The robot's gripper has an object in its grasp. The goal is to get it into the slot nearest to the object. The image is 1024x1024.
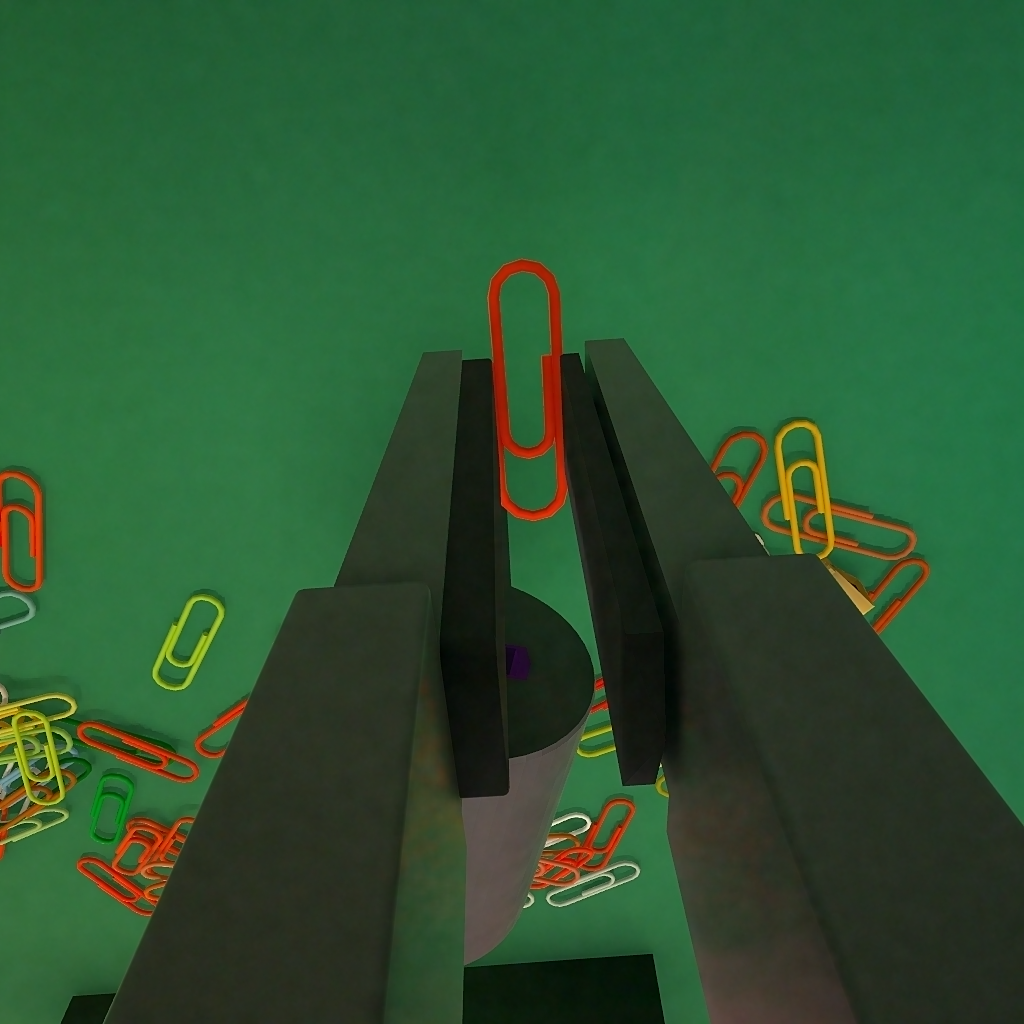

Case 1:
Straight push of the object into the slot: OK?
Not yet. Tilt the object's rear end 16 degrees to the right and 11 degrees nearer to the camera, pivoting on its leading end. Twist it 6 degrees anticlockwise, as seen from its rear end. Shift the object 3.7 mm to the left and 8.6 mm nearer to the camera. Then guide it straight in.
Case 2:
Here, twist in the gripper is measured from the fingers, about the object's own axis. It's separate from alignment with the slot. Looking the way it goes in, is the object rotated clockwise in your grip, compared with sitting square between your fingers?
Yes
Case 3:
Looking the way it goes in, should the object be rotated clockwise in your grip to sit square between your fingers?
No
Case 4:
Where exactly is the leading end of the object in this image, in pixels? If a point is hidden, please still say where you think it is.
x=534, y=520
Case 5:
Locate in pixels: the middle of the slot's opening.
x=469, y=655
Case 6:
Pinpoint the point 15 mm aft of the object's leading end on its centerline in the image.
x=525, y=386
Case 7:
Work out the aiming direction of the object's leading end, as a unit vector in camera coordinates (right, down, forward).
[0.07, 0.93, 0.35]
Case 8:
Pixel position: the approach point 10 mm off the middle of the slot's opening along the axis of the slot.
x=484, y=585
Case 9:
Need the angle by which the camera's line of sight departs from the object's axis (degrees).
69
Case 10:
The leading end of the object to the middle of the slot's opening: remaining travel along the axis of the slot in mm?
13.6 mm
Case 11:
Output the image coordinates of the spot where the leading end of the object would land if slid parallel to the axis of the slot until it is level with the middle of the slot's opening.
x=511, y=614
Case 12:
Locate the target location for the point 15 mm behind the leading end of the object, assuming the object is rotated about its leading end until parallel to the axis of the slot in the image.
x=563, y=398
